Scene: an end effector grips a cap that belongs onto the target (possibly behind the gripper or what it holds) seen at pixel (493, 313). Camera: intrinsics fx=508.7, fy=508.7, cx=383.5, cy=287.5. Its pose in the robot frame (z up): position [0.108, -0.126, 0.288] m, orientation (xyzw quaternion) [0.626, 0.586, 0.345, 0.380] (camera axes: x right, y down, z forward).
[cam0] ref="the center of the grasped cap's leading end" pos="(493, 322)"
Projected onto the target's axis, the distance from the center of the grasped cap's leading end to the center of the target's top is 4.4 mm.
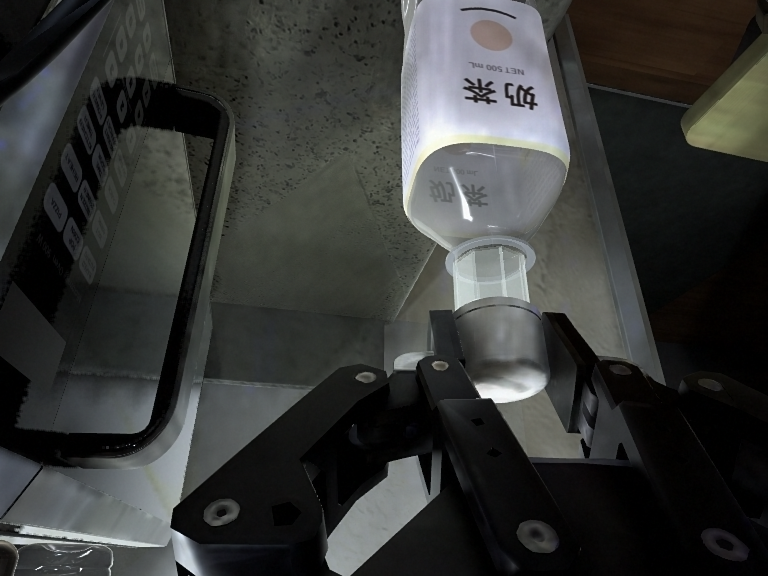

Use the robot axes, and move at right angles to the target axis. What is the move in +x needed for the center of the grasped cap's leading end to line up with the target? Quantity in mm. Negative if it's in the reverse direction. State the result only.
3

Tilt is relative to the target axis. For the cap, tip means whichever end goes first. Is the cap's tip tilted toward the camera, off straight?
No.

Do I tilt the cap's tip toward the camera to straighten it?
Yes.

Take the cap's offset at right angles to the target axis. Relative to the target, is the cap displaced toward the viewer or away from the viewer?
Toward the viewer

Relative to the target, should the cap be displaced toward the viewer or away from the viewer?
Away from the viewer

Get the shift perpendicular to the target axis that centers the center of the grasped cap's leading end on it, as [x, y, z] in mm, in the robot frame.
[2.5, 0.4, 0.0]

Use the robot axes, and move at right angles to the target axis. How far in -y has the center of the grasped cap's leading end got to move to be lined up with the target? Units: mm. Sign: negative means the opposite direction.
0

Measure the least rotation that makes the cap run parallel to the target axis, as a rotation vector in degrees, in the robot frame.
[-1, 7, 0]

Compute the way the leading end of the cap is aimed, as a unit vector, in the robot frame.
[0.12, 0.02, -0.99]
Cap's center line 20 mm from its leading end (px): (499, 377)
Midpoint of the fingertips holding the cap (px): (492, 338)
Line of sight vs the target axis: 65°
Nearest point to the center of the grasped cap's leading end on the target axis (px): (494, 325)
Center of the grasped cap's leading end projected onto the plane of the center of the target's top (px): (492, 310)
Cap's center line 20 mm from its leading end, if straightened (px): (499, 380)
